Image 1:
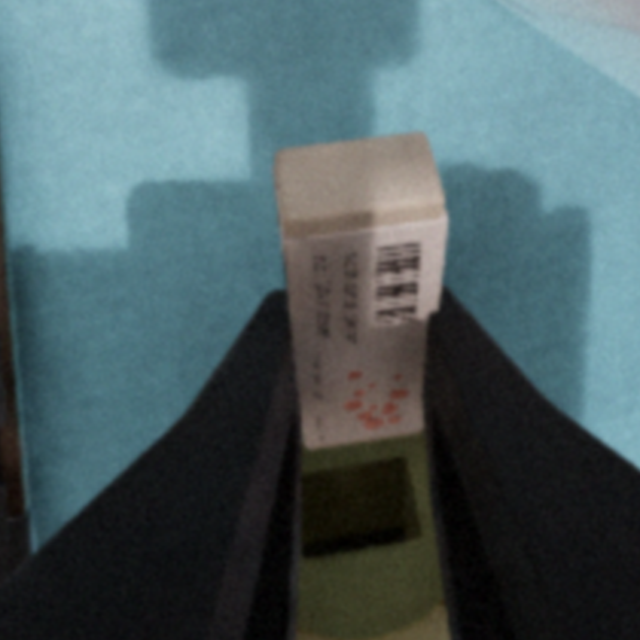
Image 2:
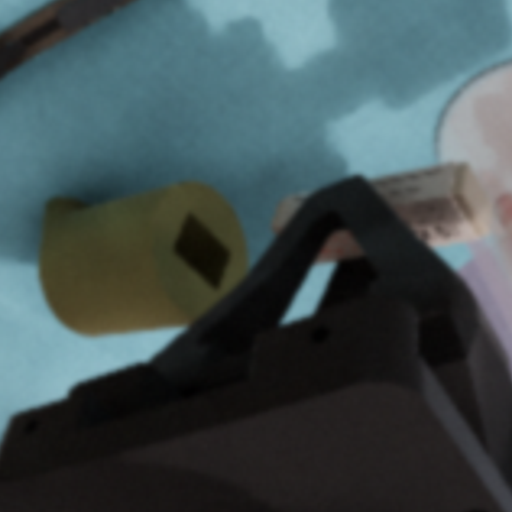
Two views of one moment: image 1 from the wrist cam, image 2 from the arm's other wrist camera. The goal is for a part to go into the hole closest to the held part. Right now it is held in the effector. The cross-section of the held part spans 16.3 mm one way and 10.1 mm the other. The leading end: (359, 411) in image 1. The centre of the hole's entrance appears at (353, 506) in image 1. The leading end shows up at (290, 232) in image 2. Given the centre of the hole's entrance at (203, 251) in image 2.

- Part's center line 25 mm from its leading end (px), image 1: (358, 314)
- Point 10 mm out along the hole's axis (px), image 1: (351, 480)
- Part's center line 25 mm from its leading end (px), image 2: (377, 217)
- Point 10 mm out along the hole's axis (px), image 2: (231, 245)
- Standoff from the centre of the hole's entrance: 27 mm
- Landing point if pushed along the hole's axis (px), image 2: (210, 248)
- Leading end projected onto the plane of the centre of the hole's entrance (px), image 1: (363, 488)
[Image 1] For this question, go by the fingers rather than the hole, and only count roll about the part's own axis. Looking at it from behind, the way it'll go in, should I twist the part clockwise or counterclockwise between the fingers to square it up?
clockwise
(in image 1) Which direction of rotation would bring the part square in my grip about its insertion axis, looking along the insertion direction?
Clockwise
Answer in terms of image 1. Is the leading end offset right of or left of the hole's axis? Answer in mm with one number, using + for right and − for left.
2
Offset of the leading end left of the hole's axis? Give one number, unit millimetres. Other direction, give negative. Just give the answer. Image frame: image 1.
-2
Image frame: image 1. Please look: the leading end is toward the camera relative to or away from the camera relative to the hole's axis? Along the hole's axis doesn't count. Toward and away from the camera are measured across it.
Away
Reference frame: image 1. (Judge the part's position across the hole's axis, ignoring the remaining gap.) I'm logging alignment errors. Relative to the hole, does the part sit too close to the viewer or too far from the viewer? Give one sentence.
It sits too far from the viewer.
